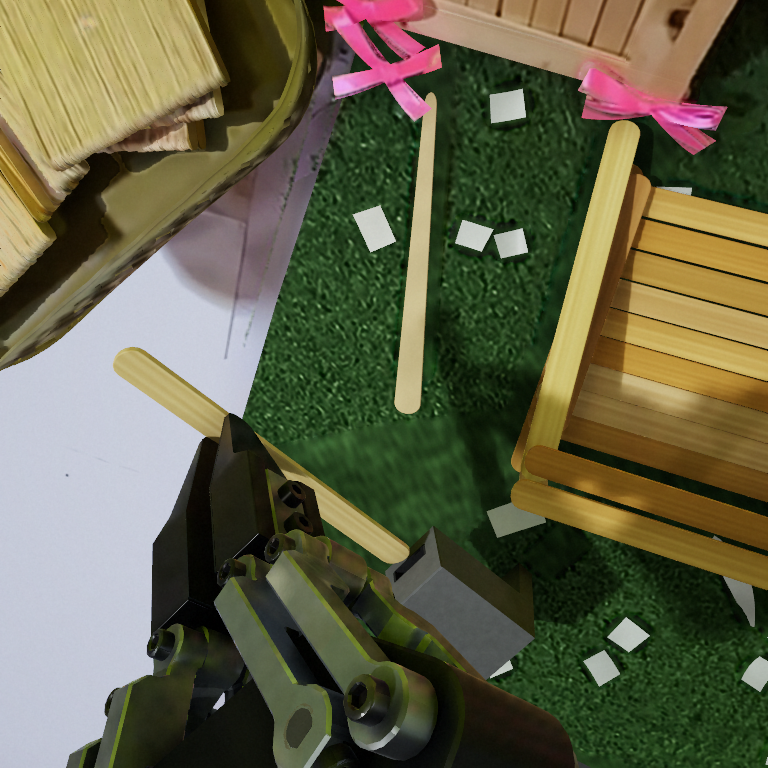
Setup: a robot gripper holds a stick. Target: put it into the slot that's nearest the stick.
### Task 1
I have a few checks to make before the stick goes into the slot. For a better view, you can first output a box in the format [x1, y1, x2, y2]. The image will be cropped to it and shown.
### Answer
[320, 470, 460, 610]
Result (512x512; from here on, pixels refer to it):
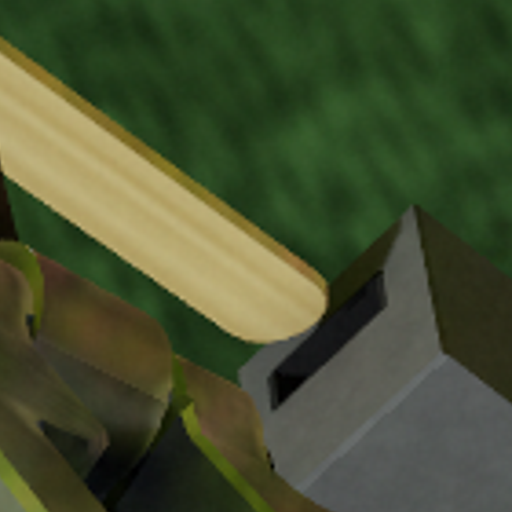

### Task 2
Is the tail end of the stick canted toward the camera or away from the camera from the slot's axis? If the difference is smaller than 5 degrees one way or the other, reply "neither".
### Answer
Toward

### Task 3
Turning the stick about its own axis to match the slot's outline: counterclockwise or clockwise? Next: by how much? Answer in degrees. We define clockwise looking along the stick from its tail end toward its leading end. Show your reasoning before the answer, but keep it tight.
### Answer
Across its leading end, its midline runs from [270, 342] to [337, 305]
Matched to the slot, that would run from [271, 349] to [335, 298]
So it's rolled about 12° clockwise
=> 12 degrees counterclockwise

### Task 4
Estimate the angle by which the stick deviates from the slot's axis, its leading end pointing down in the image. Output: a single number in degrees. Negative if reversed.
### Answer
-1

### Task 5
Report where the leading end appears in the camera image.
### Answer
[303, 324]

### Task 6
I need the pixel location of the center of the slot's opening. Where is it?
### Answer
[326, 340]

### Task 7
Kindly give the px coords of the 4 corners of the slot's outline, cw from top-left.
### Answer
[274, 370], [375, 276], [380, 309], [277, 405]

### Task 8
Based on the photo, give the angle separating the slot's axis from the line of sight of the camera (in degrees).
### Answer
64

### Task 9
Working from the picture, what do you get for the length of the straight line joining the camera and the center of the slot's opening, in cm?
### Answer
24.7 cm

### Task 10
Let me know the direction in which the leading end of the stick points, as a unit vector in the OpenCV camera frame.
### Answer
[0.63, 0.57, 0.53]

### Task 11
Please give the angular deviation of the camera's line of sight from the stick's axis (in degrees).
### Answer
49

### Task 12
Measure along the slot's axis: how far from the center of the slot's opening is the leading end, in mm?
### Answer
2.5 mm

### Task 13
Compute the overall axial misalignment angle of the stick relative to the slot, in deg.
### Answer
16
